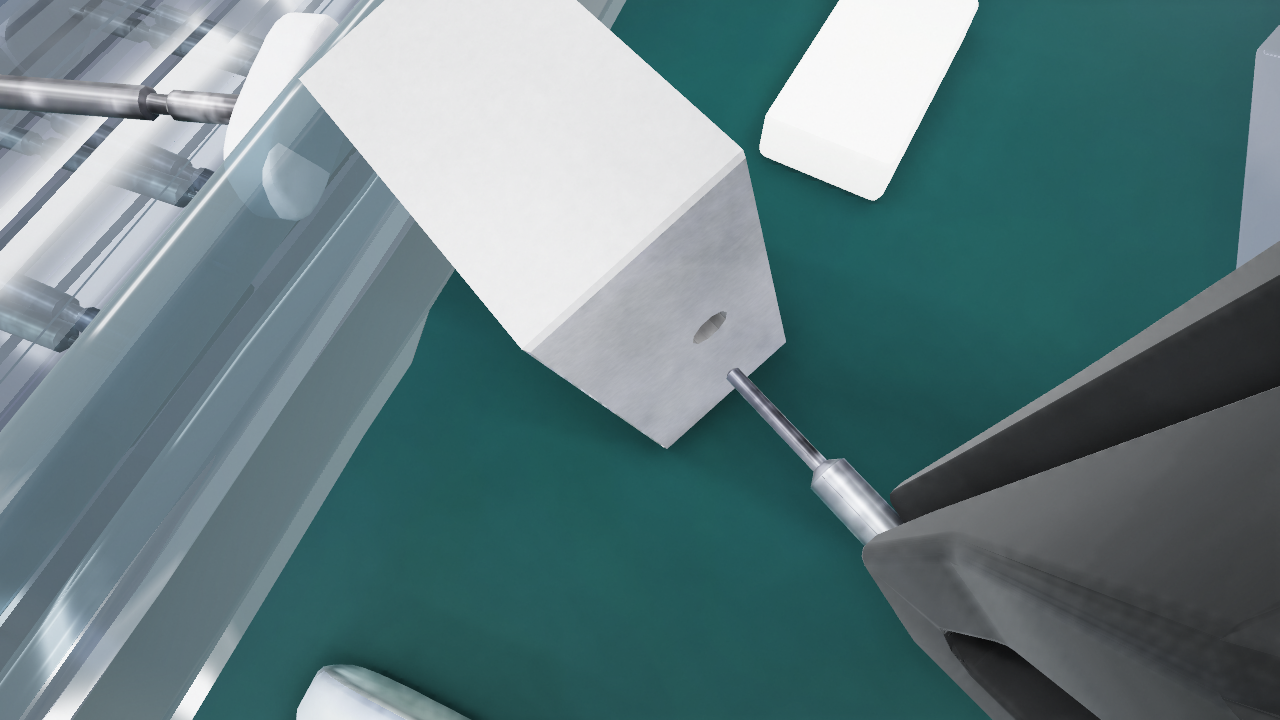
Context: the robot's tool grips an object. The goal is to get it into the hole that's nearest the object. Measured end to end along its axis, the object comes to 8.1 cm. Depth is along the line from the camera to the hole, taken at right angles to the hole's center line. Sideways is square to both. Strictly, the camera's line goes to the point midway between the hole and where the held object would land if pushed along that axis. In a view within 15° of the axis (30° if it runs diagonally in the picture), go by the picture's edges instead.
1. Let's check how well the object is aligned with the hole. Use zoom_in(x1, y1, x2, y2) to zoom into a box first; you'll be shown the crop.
zoom_in(650, 220, 920, 490)
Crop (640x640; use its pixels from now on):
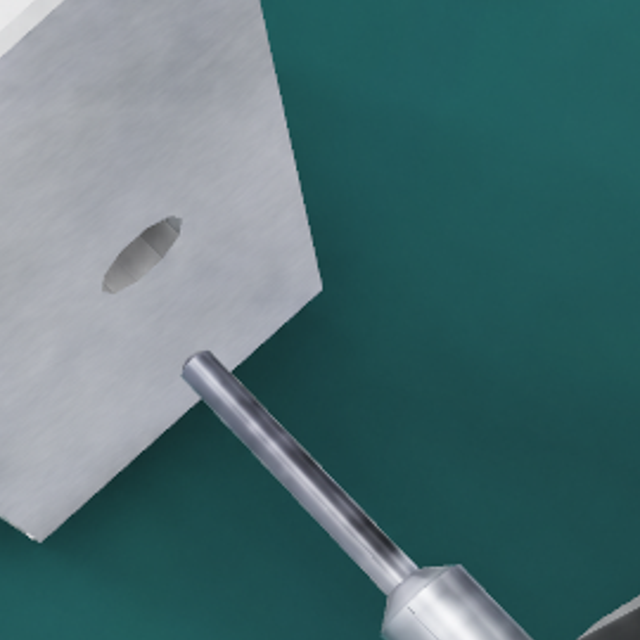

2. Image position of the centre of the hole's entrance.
(142, 255)

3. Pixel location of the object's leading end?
(190, 358)

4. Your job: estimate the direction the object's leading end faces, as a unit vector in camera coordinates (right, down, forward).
[-0.62, -0.69, 0.36]

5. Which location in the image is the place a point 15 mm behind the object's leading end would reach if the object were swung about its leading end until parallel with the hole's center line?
(368, 546)

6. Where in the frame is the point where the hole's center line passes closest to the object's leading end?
(214, 330)

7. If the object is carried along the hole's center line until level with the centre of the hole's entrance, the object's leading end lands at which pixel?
(119, 283)

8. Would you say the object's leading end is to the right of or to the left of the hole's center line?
left

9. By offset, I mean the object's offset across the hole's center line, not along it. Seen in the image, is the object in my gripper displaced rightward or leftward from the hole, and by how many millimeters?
Leftward, 2.2 mm

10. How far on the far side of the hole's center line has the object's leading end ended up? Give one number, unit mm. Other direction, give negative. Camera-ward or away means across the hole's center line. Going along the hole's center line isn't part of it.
0.9

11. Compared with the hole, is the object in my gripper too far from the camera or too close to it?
It's too far from the camera.

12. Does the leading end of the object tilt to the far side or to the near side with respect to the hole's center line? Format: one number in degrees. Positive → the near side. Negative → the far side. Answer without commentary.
-1
